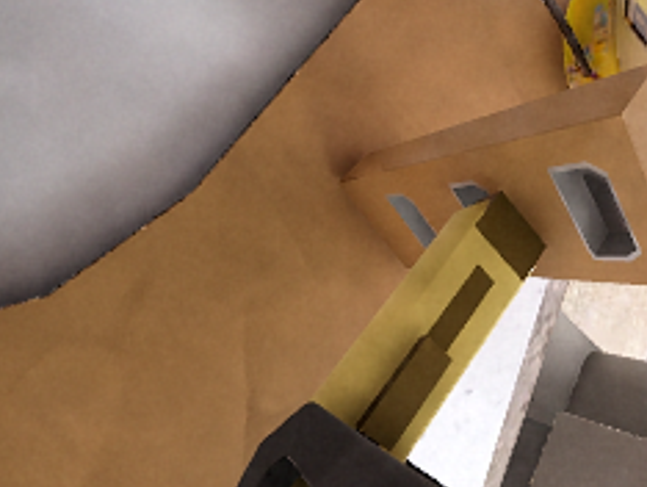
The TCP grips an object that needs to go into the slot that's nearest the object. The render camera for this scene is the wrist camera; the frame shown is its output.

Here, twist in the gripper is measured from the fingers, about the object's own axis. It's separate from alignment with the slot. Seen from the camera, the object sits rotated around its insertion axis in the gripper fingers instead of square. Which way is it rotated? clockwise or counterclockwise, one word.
counterclockwise
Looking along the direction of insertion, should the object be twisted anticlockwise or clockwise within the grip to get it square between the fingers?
clockwise
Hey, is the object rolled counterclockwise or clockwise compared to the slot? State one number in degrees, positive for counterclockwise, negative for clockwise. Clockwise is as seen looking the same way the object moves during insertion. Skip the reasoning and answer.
11
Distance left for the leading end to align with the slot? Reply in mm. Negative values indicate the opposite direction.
6
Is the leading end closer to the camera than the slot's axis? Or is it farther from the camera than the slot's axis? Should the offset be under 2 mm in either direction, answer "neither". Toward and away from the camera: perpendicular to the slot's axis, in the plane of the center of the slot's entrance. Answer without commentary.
Closer
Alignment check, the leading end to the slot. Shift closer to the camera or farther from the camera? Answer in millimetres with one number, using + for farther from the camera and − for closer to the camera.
9
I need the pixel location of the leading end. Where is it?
(511, 223)
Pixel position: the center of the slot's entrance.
(488, 221)
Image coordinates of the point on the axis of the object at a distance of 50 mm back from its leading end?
(414, 357)
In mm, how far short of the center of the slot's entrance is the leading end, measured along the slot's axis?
1 mm
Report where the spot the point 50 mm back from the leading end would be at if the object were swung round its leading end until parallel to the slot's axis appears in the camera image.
(411, 355)
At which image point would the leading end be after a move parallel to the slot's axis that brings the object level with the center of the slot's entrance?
(513, 220)
